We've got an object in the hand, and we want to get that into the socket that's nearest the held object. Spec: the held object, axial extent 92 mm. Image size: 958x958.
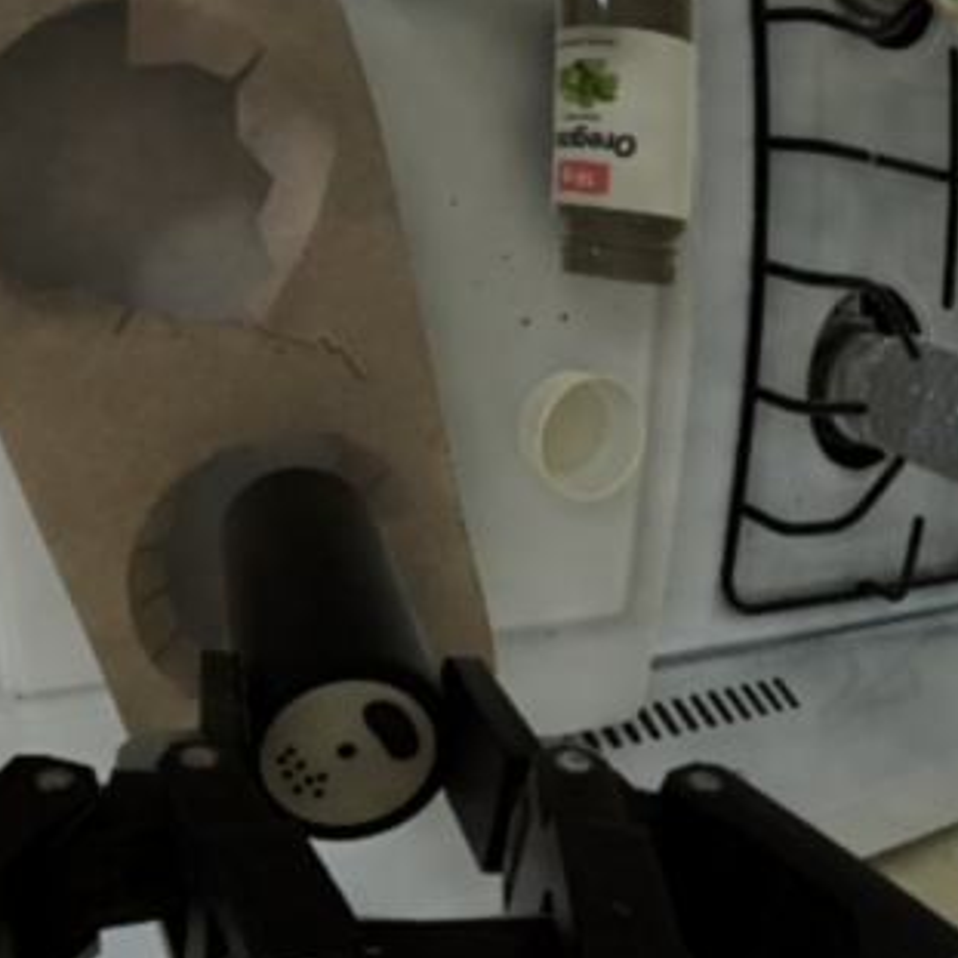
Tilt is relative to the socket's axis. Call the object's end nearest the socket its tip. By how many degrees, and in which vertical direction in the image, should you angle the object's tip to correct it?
3° down
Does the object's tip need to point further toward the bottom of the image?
Yes
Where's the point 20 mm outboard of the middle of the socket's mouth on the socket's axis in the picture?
(310, 612)
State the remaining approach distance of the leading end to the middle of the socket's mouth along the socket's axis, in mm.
6 mm
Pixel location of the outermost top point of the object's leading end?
(302, 464)
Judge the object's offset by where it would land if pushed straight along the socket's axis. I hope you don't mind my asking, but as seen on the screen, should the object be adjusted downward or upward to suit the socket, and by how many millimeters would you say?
Downward, 13 mm
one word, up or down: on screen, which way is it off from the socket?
up
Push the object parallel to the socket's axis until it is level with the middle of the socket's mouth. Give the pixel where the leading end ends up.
(291, 534)
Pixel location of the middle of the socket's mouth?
(288, 581)
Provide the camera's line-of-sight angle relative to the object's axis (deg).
24
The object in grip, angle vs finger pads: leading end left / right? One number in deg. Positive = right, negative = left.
0
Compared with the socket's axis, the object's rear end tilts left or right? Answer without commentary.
Left
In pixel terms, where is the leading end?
(298, 542)
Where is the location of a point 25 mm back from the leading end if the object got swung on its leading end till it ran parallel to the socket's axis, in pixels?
(328, 580)
